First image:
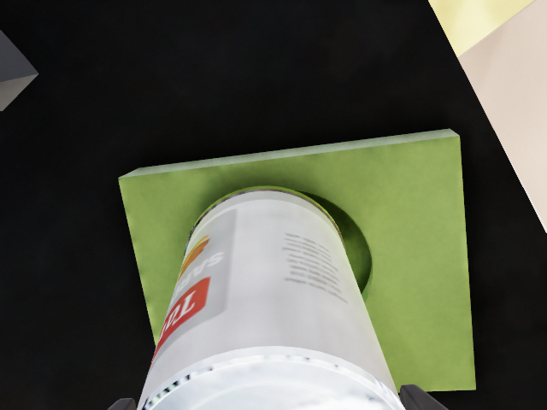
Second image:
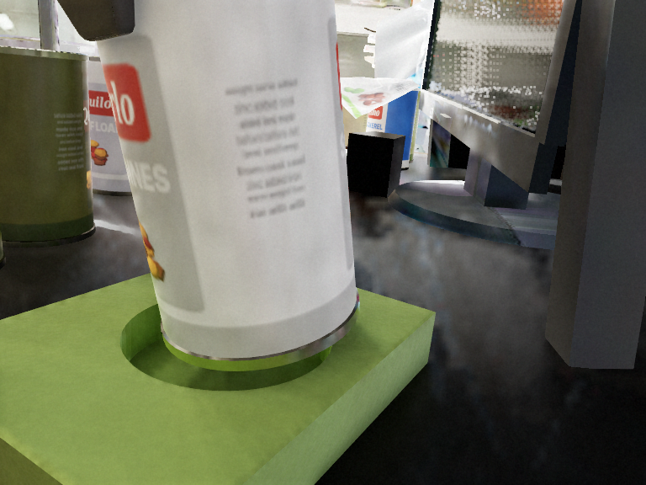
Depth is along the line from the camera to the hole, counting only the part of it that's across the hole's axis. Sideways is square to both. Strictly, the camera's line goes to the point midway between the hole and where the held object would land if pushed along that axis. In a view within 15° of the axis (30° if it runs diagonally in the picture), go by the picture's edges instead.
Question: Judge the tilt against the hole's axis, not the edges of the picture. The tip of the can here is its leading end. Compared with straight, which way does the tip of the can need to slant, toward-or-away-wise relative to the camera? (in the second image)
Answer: Toward the camera
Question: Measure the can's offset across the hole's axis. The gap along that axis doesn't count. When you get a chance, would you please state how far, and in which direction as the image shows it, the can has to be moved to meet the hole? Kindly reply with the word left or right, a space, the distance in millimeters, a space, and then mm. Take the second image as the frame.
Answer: left 8 mm
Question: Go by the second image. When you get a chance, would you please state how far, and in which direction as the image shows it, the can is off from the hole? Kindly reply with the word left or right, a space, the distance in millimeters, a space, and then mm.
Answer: right 8 mm
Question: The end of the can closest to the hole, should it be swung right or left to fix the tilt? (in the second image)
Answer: It should be swung left.
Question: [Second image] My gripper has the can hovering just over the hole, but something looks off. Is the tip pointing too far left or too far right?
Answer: Too far right.
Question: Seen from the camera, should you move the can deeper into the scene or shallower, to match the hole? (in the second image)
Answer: Shallower
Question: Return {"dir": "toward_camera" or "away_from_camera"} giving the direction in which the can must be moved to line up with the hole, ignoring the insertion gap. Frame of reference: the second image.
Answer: {"dir": "toward_camera"}
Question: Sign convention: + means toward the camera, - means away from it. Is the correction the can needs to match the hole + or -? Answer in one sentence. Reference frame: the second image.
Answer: The correction is +.
